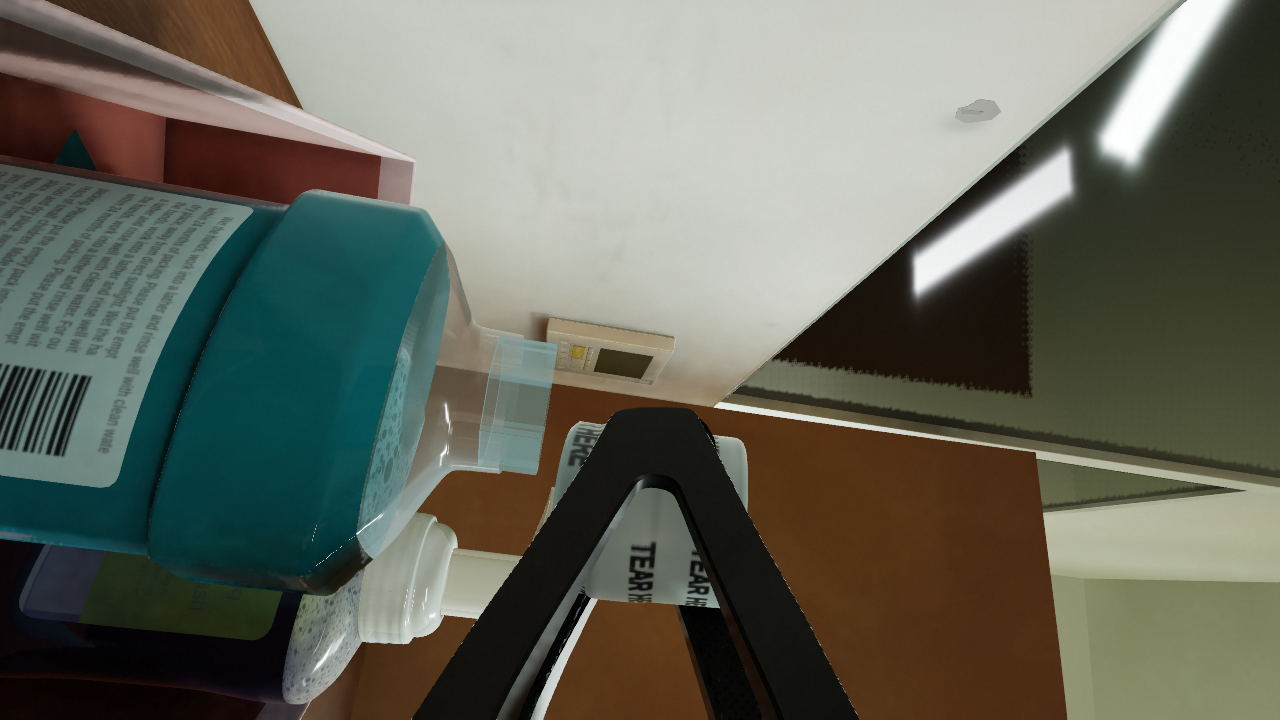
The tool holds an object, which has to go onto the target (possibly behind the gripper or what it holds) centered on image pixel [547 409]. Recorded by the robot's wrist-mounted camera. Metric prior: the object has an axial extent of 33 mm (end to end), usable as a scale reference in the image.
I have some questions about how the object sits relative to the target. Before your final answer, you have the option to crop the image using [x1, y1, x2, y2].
[280, 130, 870, 720]
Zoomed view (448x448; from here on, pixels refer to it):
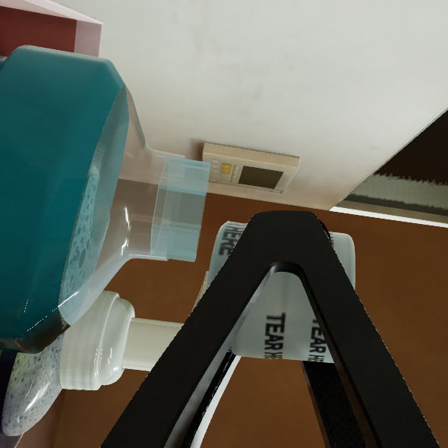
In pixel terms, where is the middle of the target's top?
[202, 211]
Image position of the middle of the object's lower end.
[217, 283]
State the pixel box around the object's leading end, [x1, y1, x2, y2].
[203, 220, 228, 350]
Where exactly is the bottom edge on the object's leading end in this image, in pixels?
[209, 349]
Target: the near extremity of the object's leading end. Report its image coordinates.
[205, 287]
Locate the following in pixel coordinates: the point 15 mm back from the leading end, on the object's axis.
[276, 290]
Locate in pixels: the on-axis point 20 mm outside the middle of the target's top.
[279, 223]
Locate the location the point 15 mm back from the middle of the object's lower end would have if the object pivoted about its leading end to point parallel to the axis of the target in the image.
[275, 291]
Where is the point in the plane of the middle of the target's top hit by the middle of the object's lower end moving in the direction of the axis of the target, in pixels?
[191, 280]
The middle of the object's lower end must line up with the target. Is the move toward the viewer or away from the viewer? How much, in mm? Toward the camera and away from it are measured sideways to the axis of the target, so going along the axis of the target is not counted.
Hard to tell from this view: probably between 7.0 mm toward and 9.0 mm away. A closer look or another angle would help.
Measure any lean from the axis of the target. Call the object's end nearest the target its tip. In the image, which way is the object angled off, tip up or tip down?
Tip down
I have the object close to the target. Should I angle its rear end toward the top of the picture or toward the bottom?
Bottom
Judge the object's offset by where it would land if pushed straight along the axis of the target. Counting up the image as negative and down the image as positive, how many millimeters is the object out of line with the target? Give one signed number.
+17.4 mm
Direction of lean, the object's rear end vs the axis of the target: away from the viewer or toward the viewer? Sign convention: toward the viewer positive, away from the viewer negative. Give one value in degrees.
+10
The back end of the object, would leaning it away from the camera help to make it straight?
Yes
